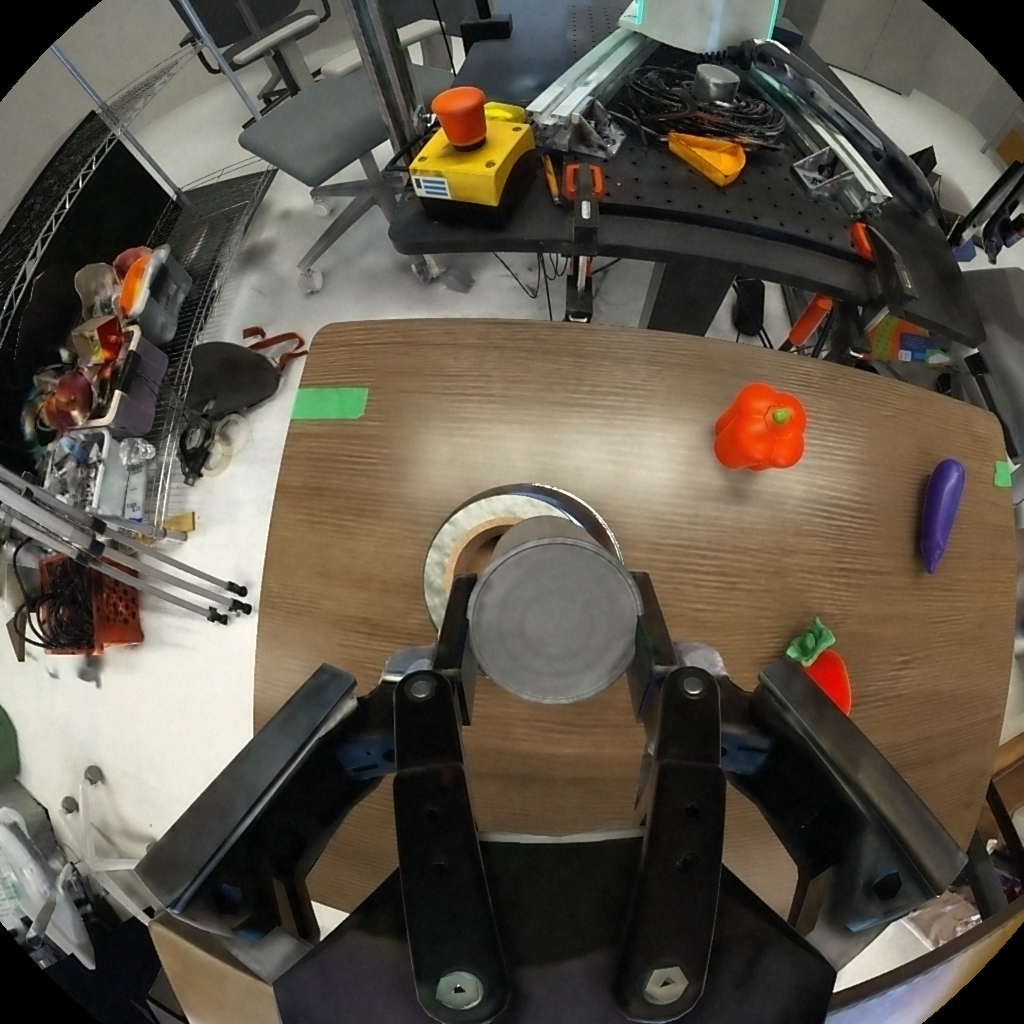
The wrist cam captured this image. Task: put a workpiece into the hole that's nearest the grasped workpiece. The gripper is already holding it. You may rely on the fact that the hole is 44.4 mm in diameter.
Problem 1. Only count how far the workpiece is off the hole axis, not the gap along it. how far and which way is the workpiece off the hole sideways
14.8 mm right

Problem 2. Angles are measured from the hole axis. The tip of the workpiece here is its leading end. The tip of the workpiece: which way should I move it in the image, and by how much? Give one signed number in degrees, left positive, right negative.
-2.6°

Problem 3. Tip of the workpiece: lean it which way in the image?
Right

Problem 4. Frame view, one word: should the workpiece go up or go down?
down

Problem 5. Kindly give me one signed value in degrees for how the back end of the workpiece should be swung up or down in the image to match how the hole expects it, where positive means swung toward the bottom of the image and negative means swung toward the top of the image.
-14.3°

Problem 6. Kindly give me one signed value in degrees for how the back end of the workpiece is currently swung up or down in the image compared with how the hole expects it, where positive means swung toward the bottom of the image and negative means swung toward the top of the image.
+14.3°
